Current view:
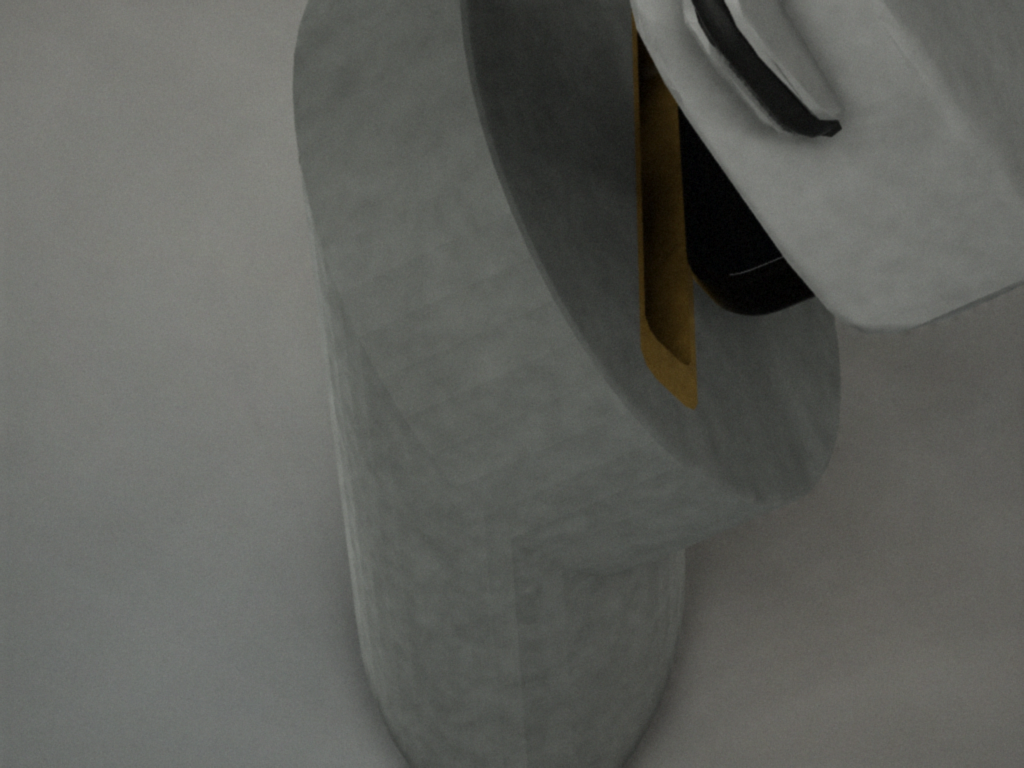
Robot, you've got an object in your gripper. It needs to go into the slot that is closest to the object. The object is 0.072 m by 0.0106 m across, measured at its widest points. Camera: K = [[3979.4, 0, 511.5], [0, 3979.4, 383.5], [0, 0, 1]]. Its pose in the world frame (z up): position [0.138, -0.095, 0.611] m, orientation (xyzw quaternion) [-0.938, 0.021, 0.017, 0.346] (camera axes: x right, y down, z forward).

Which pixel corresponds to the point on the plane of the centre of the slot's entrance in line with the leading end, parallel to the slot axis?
(658, 181)
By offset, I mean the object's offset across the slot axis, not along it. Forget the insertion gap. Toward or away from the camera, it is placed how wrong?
Too much toward the camera
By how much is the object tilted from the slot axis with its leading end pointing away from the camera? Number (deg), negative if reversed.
-2
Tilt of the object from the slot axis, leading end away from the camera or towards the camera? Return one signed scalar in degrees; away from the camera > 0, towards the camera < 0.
-2
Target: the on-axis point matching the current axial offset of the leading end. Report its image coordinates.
(694, 170)
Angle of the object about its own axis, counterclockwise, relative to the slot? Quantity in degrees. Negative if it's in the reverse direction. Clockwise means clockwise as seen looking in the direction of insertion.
1
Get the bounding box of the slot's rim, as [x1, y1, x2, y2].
[636, 7, 691, 372]
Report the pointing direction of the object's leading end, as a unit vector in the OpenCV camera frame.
[-0.85, 0.35, 0.40]
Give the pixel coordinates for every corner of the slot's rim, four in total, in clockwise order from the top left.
(636, 7), (679, 52), (691, 372), (645, 328)
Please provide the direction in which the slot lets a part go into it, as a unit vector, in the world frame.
[-0.84, 0.03, -0.54]
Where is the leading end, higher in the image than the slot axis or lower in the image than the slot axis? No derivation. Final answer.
higher
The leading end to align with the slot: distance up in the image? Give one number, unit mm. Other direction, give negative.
-1
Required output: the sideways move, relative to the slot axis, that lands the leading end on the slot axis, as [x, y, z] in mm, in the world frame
[0.8, 0.5, -1.3]
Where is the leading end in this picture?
(689, 167)
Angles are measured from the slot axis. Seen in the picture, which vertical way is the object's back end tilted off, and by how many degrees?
Down, 2°
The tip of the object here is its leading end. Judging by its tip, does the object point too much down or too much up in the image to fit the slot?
up
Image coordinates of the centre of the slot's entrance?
(663, 184)
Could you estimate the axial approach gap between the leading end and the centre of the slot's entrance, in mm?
6 mm
